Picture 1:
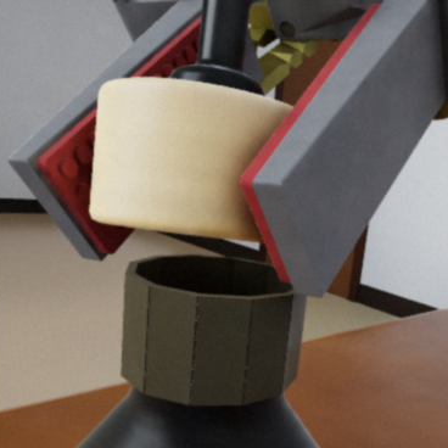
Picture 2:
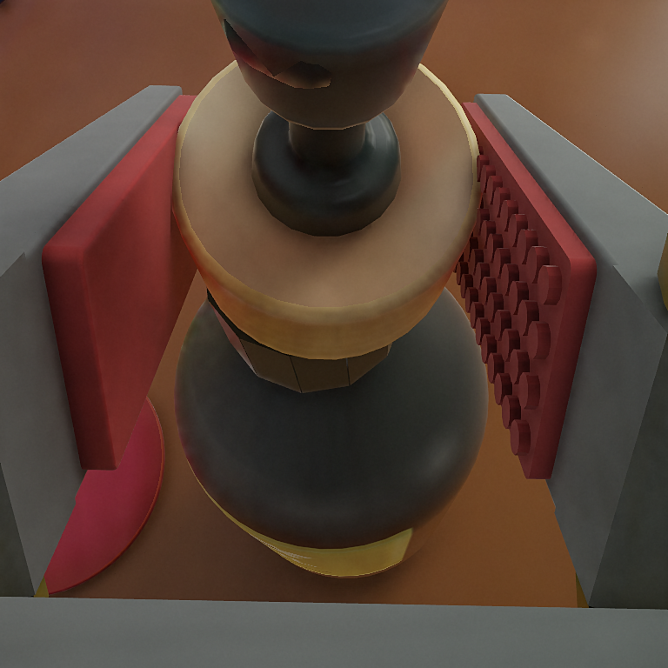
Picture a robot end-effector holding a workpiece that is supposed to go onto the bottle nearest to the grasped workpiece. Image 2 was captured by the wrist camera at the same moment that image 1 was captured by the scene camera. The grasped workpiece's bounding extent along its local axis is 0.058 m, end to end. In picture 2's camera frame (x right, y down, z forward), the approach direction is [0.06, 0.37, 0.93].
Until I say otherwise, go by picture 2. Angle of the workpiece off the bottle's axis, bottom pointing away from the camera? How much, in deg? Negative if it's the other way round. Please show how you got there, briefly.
If it were straight, the workpiece would be seen about 30° from end-on
It's seen about 22° from end-on
Its rear end leans 30 - 22 = 8° toward the camera, so its bottom points away from the camera
Final answer: 8

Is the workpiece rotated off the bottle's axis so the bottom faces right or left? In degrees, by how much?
3 degrees left
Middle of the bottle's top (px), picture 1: (220, 273)
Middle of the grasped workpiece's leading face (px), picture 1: (204, 234)
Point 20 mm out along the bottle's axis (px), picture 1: (230, 160)
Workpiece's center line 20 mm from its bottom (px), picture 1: (215, 121)
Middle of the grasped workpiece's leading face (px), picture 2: (325, 237)
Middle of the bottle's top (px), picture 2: (303, 260)
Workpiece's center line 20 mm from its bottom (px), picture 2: (326, 174)
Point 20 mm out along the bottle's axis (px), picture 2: (288, 188)
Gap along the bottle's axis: 6.5 mm
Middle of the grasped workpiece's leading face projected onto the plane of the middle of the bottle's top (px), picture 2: (328, 258)
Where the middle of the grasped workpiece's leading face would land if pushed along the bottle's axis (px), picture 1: (201, 269)

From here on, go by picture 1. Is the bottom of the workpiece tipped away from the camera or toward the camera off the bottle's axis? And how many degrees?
9 degrees toward

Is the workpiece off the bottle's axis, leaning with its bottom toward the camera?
Yes
